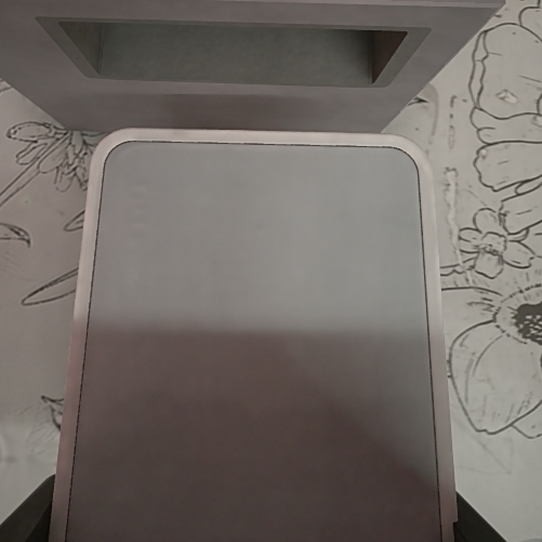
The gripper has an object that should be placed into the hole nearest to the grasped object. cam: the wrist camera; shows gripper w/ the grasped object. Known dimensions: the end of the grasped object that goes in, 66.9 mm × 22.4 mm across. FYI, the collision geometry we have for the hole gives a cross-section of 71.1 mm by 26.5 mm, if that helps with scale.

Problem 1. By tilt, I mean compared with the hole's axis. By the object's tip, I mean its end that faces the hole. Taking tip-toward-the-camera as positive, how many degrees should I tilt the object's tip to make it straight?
4.2 degrees
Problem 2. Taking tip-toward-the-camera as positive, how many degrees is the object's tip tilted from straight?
-4.2 degrees
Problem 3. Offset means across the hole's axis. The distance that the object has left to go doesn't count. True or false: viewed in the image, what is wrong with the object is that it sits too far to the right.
True
